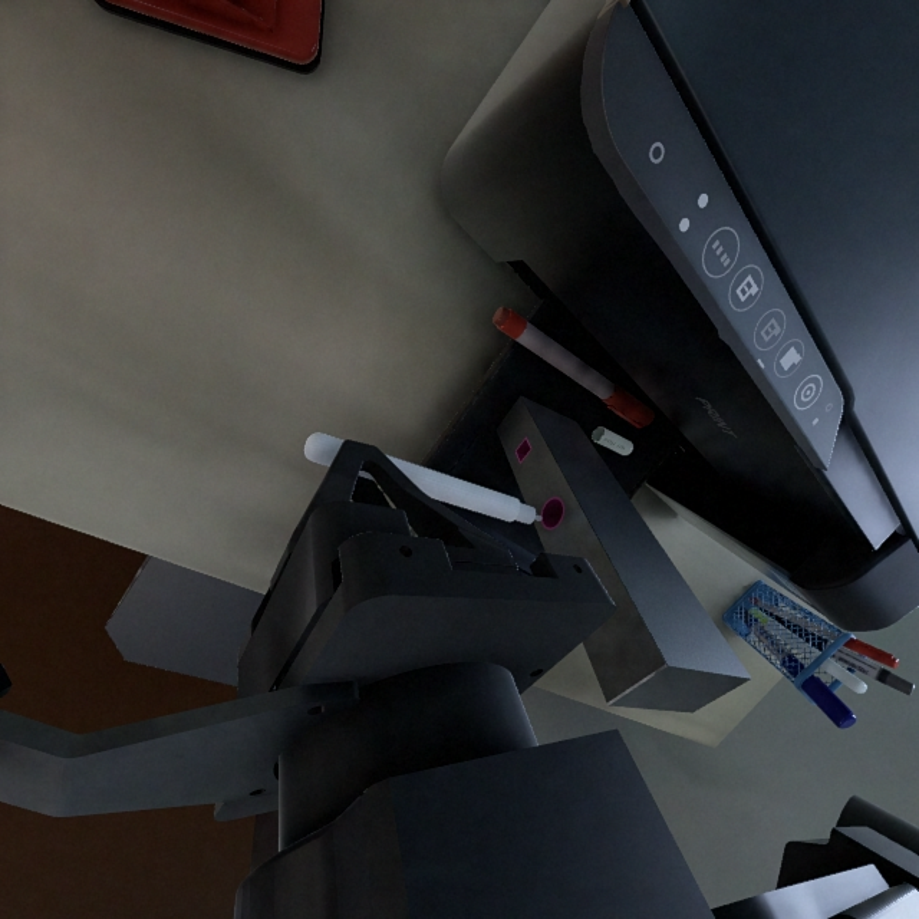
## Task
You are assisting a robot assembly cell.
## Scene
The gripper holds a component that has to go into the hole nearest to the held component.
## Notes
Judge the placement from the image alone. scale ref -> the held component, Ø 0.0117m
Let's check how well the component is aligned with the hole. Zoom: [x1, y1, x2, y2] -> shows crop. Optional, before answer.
[430, 420, 580, 570]
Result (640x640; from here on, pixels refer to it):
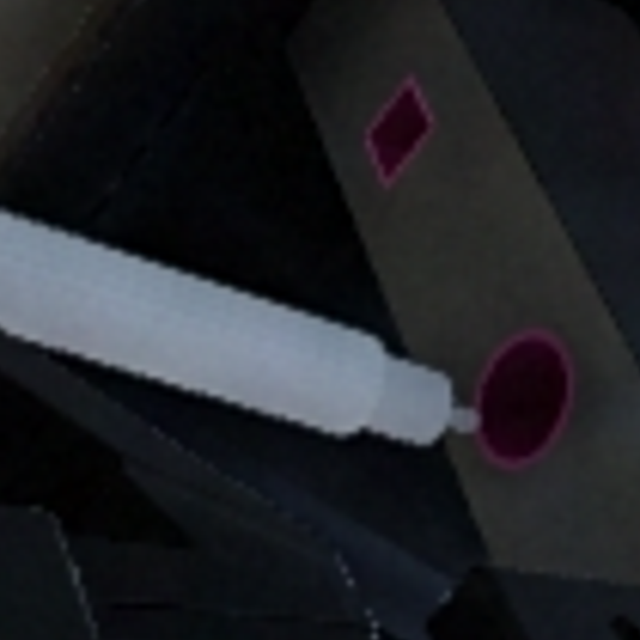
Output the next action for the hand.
Move the component 4.5 mm toward the top of the picture and 2.0 mm toward the viewer. Then slide it straight in.
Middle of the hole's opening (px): (522, 398)
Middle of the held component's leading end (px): (476, 423)
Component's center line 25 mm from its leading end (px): (303, 368)
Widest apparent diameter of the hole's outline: 126 px
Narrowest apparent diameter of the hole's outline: 82 px
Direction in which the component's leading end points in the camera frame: [0.86, 0.31, 0.41]
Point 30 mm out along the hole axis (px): (319, 330)
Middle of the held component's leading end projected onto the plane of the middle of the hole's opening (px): (500, 431)
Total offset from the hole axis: 4.9 mm
